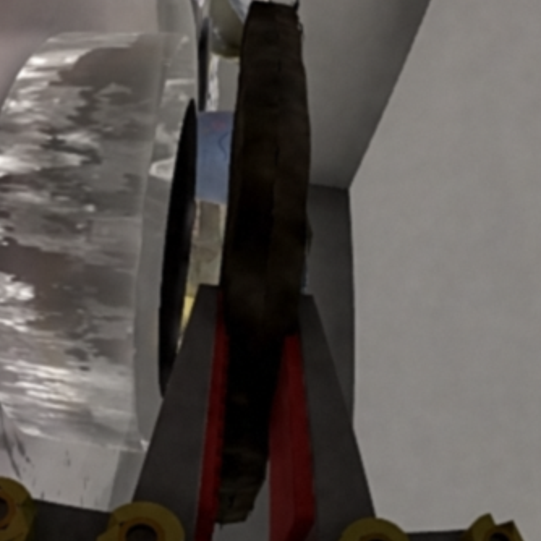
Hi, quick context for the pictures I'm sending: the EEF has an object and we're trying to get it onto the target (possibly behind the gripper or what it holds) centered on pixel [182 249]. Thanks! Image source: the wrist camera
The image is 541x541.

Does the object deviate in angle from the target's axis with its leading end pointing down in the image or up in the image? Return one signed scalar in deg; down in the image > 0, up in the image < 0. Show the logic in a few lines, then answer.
Leading end at x=218, y=269
10 mm back along its center line: x=243, y=271
If it were straight, that would be at x=243, y=271
The difference has a component of 0.1 px up in the image
At about 2.43 px/mm, that's 0.1 / 2.43 = 0.0 mm
Its rear end leans asin(0.0 / 10) = 0° that way
So: 0
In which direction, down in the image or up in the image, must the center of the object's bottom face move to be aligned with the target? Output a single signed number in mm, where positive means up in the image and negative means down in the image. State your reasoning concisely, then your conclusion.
Leading end at x=218, y=269, target at x=182, y=249
Gap along the axis ≈ 17.4 mm
Pushed straight on, it lands at x=176, y=265
Its miss has a component of 16.5 px down in the image
Scale that way ≈ 2.31 px/mm
Offset = 16.5 / 2.31 = 7.1 mm
So: 7.1
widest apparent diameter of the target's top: 302 px
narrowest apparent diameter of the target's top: 26 px
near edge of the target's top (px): x=165, y=243
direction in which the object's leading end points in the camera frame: [-0.99, -0.10, 0.04]
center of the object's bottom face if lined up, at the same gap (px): x=220, y=252
